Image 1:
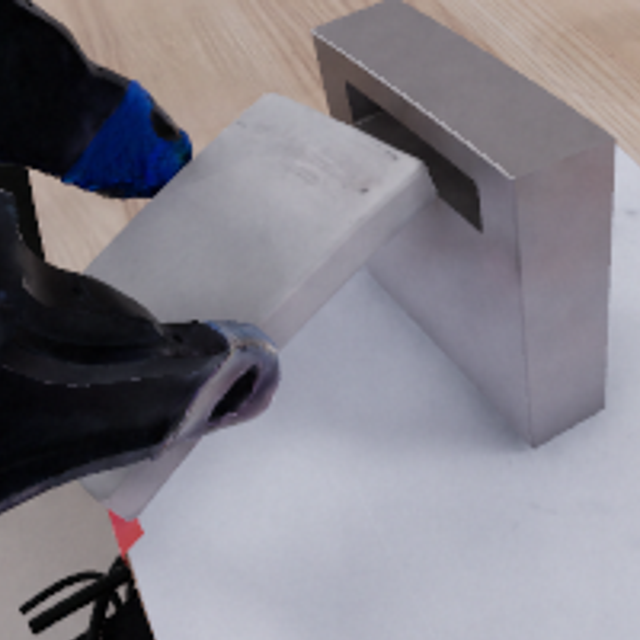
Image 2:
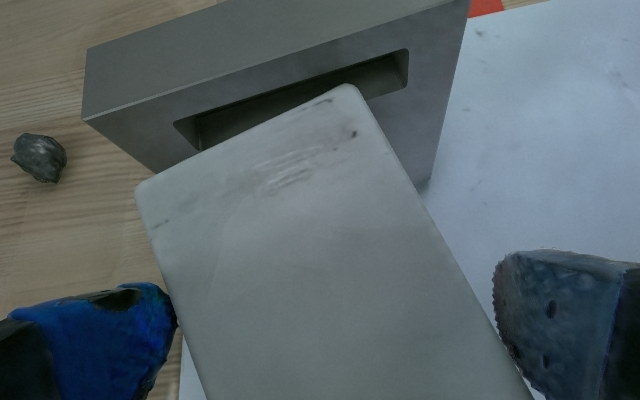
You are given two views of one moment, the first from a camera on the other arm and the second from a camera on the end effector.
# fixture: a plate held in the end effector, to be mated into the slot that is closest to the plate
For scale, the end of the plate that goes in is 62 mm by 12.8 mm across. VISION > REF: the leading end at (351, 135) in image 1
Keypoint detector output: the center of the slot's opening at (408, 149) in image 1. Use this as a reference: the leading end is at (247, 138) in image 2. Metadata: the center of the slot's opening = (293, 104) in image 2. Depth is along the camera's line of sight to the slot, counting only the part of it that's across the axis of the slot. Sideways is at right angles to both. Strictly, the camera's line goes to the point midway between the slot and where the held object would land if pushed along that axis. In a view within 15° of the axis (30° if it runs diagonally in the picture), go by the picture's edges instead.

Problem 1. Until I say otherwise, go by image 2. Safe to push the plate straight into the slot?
Not yet. Tilt the plate's tail end 13° left and 10° toward the camera, pivoting on its leading end. Twist it 3° counterclockwise, as seen from its tail end. Shift the plate 14.0 mm right and 1.1 mm toward the camera. Then slide it straight in.
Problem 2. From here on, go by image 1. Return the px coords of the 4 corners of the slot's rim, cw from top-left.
(343, 78), (477, 183), (483, 235), (353, 124)
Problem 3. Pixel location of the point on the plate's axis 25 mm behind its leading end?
(276, 203)
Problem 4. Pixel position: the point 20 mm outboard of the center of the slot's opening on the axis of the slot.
(333, 185)
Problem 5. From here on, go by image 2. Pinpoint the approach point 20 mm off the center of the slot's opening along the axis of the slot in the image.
(308, 165)
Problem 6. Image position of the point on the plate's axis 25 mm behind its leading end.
(286, 222)
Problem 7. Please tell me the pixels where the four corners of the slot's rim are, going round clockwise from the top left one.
(169, 122), (409, 45), (407, 87), (198, 152)
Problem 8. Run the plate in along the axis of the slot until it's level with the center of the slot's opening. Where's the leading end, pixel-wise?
(243, 115)
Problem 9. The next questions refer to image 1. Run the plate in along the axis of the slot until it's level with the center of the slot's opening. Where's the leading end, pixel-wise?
(380, 122)
